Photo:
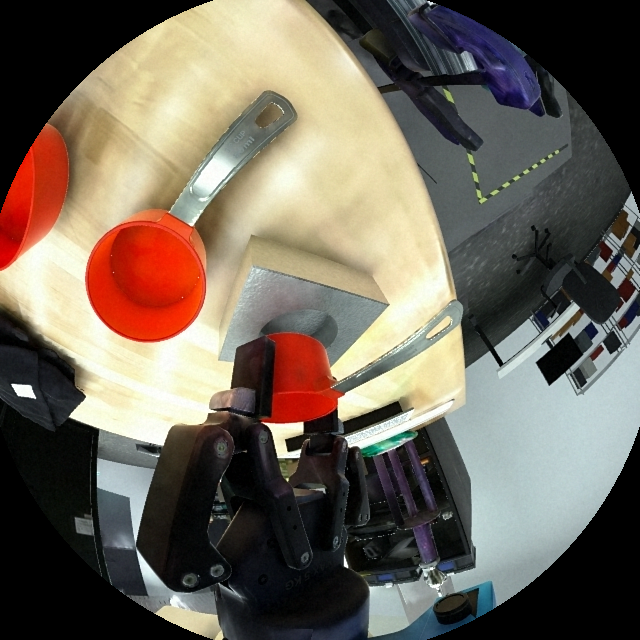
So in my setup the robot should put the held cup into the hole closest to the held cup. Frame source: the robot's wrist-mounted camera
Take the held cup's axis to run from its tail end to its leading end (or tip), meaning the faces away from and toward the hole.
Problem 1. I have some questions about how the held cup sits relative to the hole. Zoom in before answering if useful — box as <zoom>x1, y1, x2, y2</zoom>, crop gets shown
<zoom>150, 280, 370, 500</zoom>
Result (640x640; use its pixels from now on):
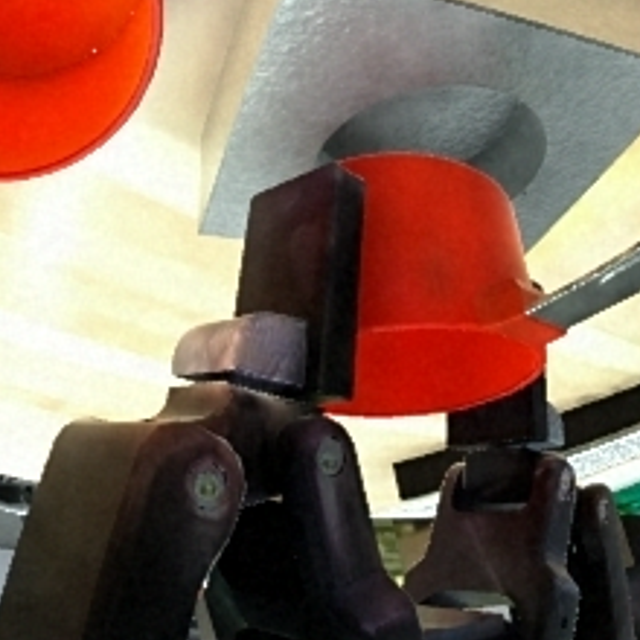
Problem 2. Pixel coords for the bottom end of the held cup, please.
(390, 220)
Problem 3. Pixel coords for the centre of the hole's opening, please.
(432, 169)
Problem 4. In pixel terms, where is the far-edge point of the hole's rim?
(441, 230)
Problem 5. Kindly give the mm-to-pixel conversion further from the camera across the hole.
2.7
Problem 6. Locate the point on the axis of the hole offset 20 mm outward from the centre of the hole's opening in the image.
(450, 246)
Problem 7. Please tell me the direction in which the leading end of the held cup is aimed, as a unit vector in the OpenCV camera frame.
[-0.15, -0.76, 0.64]
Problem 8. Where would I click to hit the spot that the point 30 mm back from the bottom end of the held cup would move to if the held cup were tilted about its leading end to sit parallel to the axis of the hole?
(417, 353)
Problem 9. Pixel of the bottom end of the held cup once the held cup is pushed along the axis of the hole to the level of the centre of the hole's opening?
(382, 173)
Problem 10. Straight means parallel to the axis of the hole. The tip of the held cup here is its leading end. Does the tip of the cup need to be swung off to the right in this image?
No.
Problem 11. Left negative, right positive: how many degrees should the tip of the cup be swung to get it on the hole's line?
-6°
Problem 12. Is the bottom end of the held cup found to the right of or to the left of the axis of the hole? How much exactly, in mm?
left, 10.9 mm
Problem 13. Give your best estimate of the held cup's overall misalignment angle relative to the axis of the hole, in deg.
6°
